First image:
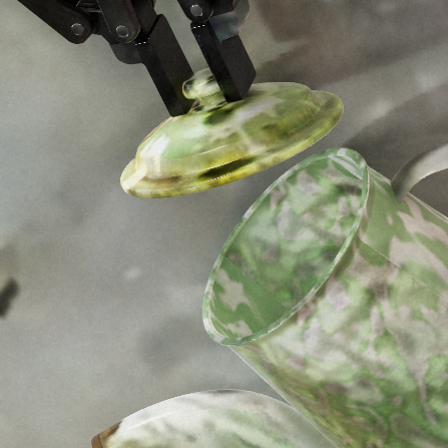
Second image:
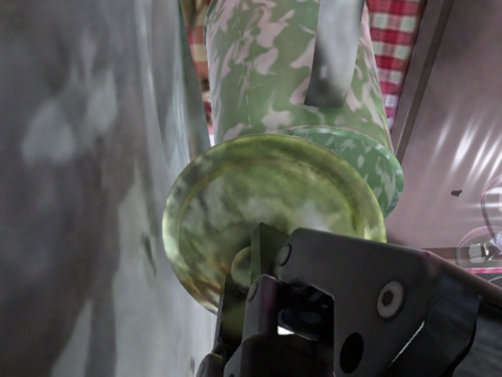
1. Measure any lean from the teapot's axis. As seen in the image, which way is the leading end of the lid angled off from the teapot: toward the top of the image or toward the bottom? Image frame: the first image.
bottom

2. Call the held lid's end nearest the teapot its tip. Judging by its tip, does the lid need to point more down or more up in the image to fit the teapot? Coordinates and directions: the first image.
up

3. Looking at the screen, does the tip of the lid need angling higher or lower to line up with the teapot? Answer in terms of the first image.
Higher

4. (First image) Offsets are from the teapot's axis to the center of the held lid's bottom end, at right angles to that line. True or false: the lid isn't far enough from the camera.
False

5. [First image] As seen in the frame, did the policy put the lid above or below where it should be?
Above
